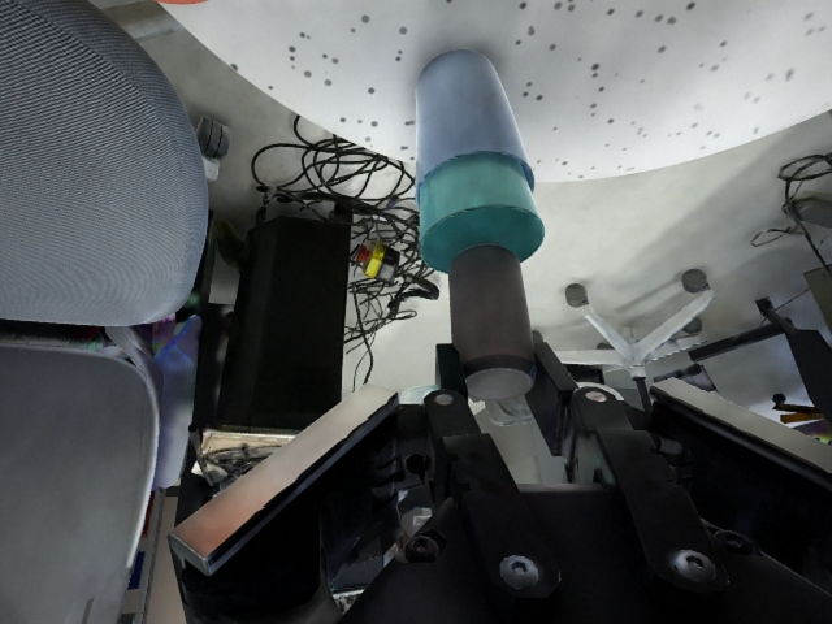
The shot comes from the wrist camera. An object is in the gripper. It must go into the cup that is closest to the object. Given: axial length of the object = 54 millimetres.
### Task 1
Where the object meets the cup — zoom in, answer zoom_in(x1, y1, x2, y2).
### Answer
zoom_in(290, 200, 620, 530)
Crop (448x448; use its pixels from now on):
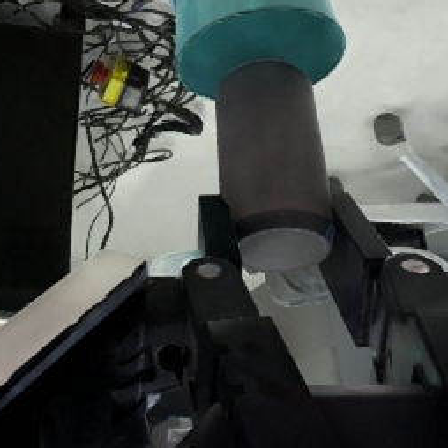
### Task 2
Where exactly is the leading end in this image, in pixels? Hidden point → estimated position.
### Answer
[262, 85]
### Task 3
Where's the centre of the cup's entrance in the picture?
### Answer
[260, 60]
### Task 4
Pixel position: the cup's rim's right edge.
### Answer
[341, 45]
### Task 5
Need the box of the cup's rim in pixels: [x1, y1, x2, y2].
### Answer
[180, 8, 341, 102]
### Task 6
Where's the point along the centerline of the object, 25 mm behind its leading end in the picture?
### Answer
[270, 155]
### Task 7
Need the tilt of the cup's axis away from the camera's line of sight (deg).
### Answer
56 deg
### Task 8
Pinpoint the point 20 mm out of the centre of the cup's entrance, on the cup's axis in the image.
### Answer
[270, 121]
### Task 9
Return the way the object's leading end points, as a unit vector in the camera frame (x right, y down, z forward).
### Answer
[0.00, -0.80, 0.60]
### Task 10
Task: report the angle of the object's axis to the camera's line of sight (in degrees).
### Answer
48 deg
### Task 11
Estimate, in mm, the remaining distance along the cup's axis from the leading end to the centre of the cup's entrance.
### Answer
4.4 mm
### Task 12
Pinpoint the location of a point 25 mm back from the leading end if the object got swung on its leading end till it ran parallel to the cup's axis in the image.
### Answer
[275, 162]
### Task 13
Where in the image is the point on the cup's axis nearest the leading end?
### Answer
[262, 73]
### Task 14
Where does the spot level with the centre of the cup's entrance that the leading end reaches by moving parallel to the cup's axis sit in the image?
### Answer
[260, 72]
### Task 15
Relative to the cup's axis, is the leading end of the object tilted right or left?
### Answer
Right
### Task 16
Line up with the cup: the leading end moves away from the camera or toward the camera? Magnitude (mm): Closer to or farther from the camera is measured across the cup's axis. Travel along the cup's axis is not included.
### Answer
Toward, 6.4 mm
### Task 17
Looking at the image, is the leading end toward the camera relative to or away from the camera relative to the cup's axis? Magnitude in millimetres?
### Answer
Away, 6.4 mm
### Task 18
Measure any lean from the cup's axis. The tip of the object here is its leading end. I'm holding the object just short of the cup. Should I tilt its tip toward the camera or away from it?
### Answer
Toward the camera.
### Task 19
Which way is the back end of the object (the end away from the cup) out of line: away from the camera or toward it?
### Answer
Toward it
